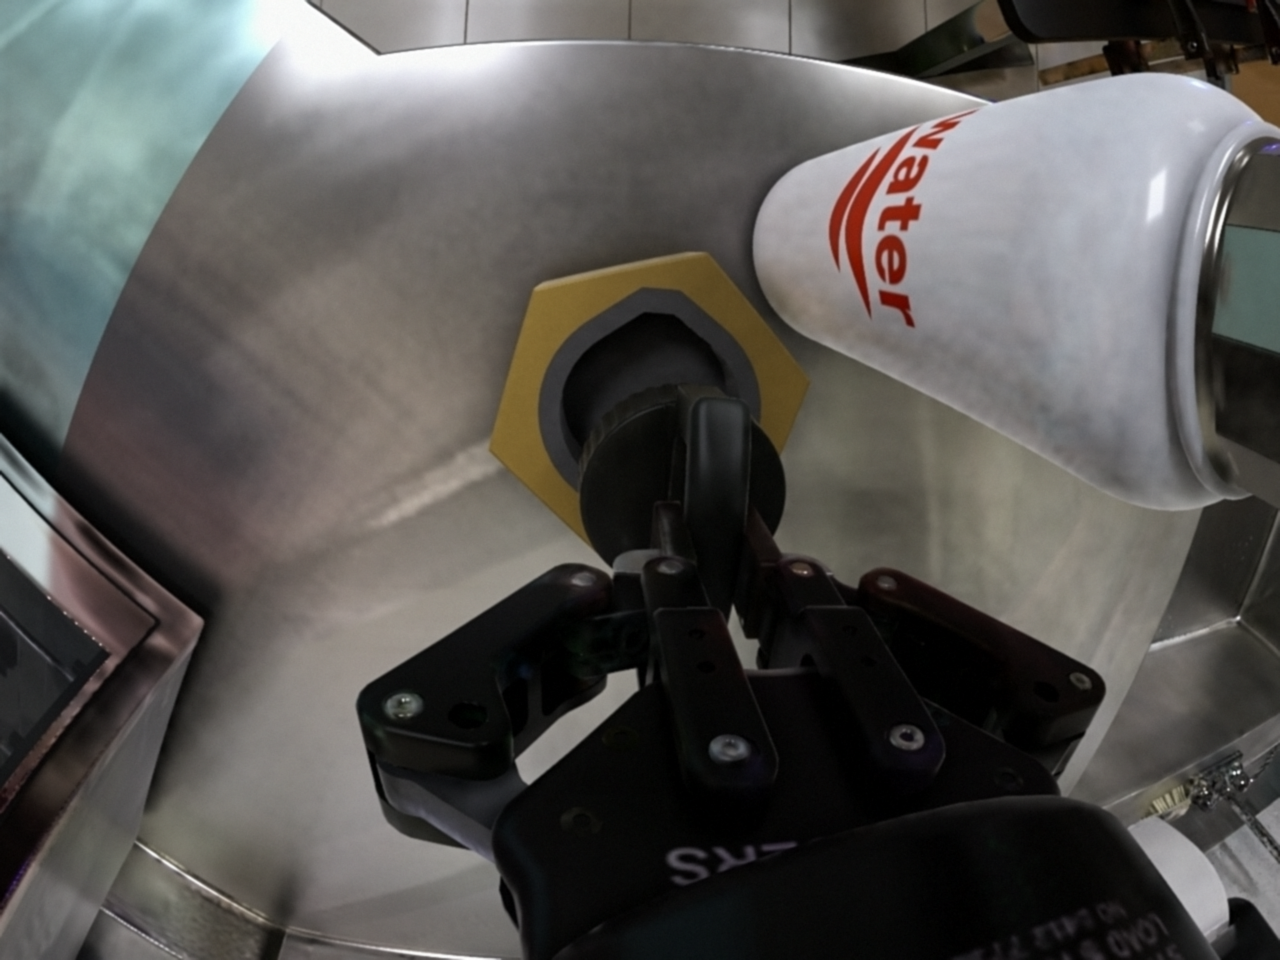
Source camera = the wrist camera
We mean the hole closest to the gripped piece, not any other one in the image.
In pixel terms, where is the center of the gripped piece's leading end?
x=676, y=478
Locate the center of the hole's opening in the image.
x=651, y=414
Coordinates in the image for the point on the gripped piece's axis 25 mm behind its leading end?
x=687, y=507
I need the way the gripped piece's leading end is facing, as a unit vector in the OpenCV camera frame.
[-0.09, -0.37, 0.93]
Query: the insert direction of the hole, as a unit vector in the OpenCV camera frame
[-0.08, -0.37, 0.93]
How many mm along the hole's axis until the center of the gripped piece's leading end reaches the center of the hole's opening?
27.2 mm
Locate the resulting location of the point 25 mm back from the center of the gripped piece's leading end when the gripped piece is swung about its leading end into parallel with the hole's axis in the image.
x=686, y=507
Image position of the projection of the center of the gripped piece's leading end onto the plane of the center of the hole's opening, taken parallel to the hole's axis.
x=666, y=453
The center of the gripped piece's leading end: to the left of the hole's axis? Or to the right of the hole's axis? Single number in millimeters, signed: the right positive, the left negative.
0.6
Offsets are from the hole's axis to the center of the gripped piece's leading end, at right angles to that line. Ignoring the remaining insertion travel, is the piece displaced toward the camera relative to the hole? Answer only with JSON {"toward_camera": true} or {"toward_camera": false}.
{"toward_camera": false}
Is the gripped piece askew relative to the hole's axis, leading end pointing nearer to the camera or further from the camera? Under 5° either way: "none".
none
